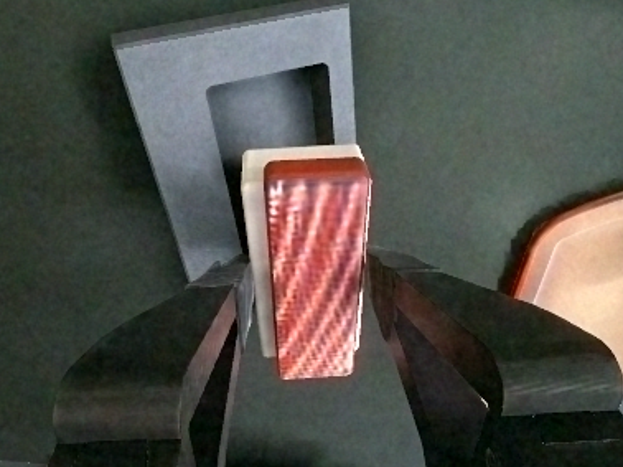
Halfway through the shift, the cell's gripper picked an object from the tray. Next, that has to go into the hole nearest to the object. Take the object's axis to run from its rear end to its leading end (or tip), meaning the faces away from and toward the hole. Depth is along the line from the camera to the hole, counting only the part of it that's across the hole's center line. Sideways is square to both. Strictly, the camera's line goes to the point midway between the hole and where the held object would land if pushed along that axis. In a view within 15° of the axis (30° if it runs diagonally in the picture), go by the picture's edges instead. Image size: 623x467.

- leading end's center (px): (303, 240)
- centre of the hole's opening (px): (285, 188)
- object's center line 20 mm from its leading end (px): (308, 280)
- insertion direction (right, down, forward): [-0.33, -0.52, 0.79]
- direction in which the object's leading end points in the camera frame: [-0.07, -0.63, 0.77]
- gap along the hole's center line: 0.008 m
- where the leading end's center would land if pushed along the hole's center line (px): (295, 228)
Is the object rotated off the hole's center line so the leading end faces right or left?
right
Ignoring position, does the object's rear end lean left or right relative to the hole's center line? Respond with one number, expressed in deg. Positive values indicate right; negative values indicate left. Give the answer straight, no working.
-16
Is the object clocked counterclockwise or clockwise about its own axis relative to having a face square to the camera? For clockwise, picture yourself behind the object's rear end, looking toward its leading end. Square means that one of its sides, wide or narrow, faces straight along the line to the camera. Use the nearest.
clockwise
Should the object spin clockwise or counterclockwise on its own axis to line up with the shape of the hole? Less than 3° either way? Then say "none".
counterclockwise
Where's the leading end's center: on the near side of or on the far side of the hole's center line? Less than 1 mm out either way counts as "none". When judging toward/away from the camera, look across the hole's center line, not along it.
far side
